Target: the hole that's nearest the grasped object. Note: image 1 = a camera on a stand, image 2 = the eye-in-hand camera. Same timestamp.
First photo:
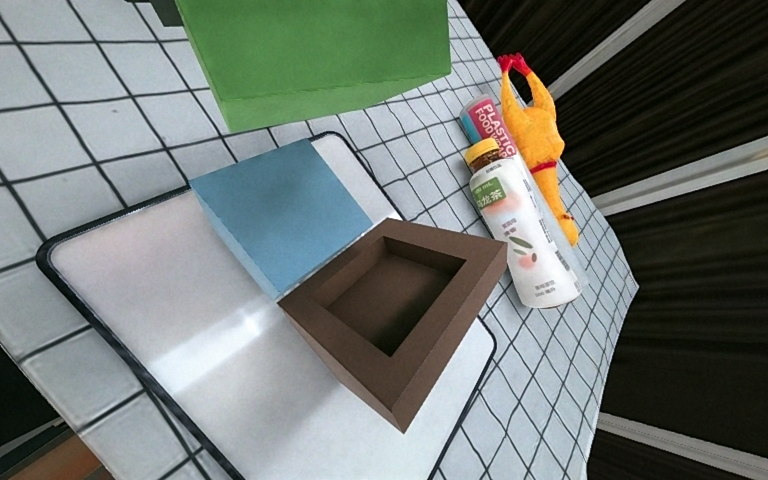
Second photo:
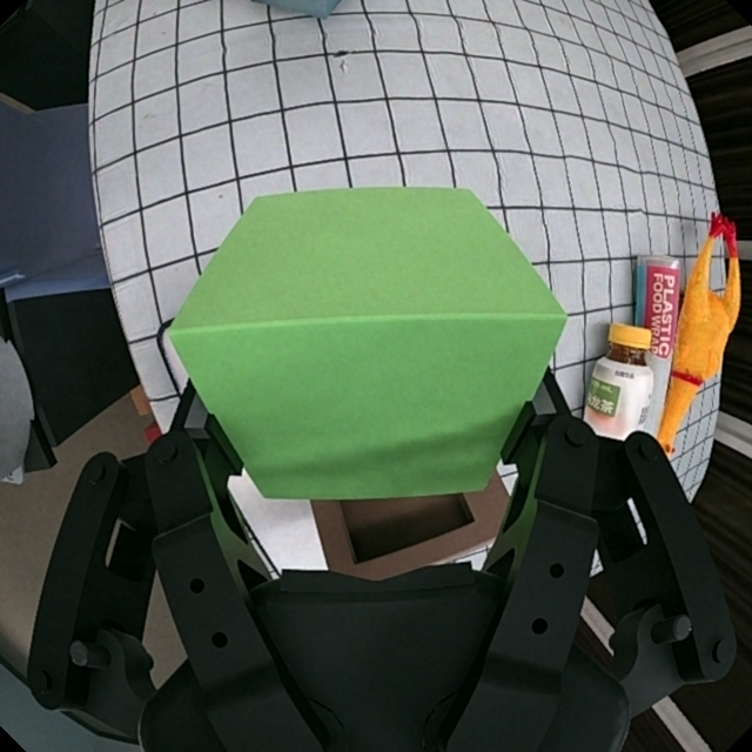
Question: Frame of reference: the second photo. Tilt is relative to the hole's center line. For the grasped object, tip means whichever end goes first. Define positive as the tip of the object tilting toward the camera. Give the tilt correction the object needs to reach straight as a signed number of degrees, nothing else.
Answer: -3.8
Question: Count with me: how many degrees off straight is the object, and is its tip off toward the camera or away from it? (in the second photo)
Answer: 3.8 degrees, toward the camera.
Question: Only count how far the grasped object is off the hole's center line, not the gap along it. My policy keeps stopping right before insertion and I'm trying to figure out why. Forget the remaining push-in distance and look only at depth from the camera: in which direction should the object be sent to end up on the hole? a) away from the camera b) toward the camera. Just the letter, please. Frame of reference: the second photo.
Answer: a
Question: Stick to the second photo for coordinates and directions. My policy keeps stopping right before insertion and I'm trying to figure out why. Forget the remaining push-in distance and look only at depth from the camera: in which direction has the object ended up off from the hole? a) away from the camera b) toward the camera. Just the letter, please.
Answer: b
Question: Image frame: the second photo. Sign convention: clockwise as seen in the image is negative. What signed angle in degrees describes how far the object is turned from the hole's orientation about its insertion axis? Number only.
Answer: -14.7
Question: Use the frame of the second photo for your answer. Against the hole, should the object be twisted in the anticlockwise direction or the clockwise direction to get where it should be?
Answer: anticlockwise
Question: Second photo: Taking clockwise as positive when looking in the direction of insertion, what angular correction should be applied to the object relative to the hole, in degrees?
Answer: -14.7°
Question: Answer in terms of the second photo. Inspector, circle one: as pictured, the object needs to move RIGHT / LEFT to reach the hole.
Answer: Right
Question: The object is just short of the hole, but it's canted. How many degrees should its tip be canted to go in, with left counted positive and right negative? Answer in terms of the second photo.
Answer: -7.0°
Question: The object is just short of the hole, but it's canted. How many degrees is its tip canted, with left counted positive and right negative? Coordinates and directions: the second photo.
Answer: +7.0°
